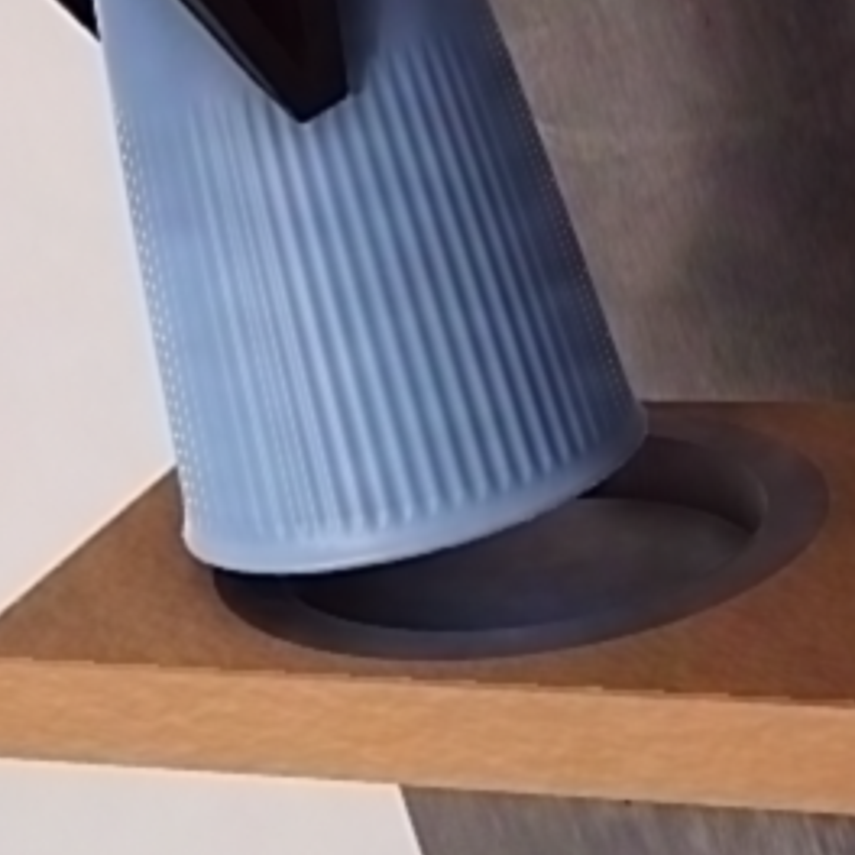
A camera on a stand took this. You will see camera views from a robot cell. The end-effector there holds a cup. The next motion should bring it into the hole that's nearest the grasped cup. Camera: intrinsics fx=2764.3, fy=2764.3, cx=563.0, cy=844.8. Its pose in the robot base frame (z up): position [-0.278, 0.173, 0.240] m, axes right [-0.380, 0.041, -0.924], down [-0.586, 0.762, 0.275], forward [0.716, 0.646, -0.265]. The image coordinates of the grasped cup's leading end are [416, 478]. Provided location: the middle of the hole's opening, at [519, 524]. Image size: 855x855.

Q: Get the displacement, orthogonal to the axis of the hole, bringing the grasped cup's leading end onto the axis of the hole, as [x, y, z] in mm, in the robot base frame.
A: [-12.1, -2.6, -13.9]
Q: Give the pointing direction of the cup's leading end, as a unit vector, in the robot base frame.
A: [-0.29, 0.95, -0.08]
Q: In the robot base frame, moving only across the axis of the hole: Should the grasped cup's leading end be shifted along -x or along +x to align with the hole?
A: -x
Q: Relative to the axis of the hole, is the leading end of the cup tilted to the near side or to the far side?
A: Near side
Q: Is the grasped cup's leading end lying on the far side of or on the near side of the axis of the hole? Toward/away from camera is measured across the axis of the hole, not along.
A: Far side
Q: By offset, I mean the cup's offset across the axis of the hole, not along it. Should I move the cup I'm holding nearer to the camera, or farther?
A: I should move it nearer.
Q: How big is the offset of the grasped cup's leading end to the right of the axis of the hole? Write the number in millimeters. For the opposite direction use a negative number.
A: -16.8
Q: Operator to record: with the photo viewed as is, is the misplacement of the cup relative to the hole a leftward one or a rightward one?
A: Leftward
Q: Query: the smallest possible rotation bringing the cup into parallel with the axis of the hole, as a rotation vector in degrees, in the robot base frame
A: [5, 1, -5]
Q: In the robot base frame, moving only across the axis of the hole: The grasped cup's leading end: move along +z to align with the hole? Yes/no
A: No
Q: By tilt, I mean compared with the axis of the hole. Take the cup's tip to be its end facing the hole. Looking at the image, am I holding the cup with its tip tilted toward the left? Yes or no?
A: No
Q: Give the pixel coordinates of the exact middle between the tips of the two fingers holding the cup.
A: [273, 104]
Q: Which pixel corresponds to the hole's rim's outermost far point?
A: [503, 438]
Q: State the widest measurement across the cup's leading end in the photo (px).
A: 478 px
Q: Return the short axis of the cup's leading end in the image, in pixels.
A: 143 px
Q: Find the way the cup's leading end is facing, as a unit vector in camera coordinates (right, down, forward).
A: [0.23, 0.87, 0.43]
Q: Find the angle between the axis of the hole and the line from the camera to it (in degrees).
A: 68°
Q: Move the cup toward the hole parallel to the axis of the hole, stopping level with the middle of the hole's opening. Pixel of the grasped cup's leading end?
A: [422, 521]
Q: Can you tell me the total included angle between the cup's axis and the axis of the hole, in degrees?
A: 7°
